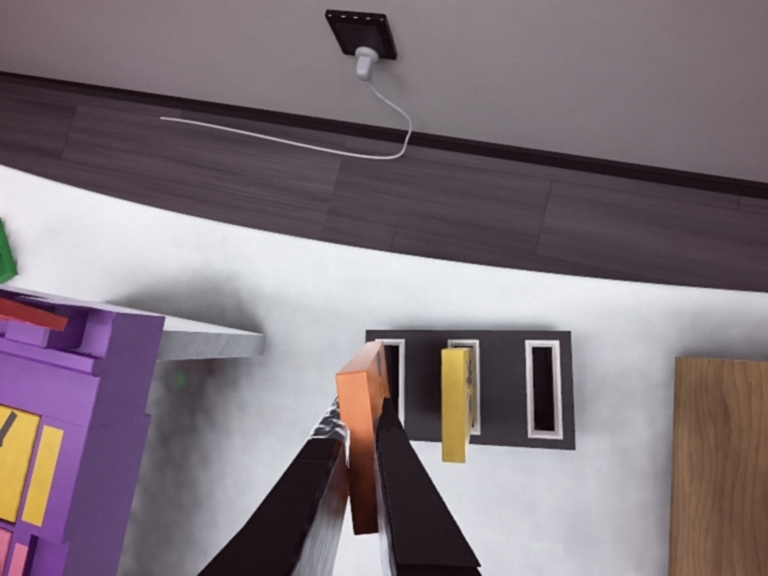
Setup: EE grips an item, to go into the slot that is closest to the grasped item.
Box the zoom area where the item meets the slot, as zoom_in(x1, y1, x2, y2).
zoom_in(170, 240, 460, 530)
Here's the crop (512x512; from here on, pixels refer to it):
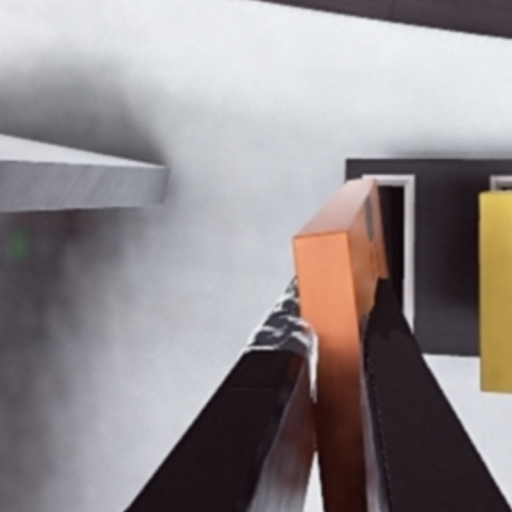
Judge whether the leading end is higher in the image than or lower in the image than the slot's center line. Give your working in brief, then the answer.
Leading end at (370, 250), slot at (387, 253)
Gap along the axis ≈ 23.1 mm
Pushed straight in, it lands at (390, 243)
Its miss has a component of 10.0 px up in the image
Scale that way ≈ 3.87 px/mm
Offset = 10.0 / 3.87 = 2.6 mm
Answer: Higher
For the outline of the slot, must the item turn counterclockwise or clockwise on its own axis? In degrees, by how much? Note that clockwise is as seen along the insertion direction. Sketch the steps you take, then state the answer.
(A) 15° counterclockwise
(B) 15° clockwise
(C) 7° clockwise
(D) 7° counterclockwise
Across its leading end, its midline runs from (355, 252) to (384, 249)
Matched to the slot, that would run from (355, 250) to (384, 251)
So it's rolled about 7° counterclockwise
Answer: C
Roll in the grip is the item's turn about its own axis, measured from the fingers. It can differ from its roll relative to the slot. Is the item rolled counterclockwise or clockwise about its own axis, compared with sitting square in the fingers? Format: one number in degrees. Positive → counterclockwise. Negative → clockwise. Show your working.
Across its leading end, its midline runs from (355, 252) to (384, 249)
Square in the fingers, that would run from (355, 250) to (384, 251)
So it's rolled about 8° counterclockwise
Answer: 8
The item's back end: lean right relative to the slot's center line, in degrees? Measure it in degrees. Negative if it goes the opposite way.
11
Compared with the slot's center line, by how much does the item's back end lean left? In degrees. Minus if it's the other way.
-11
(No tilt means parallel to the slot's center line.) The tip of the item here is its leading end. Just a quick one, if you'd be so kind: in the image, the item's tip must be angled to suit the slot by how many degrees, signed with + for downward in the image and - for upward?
+5°
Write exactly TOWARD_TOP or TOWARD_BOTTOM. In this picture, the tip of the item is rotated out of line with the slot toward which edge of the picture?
TOWARD_TOP
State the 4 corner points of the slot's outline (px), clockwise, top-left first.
(369, 181), (407, 181), (406, 328), (366, 326)
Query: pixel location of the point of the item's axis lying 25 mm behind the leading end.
(364, 270)
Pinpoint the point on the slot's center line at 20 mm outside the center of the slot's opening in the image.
(370, 260)
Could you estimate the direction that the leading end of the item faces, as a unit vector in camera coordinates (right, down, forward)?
[0.03, 0.05, 1.00]
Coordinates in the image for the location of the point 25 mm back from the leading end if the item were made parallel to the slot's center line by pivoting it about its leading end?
(341, 260)
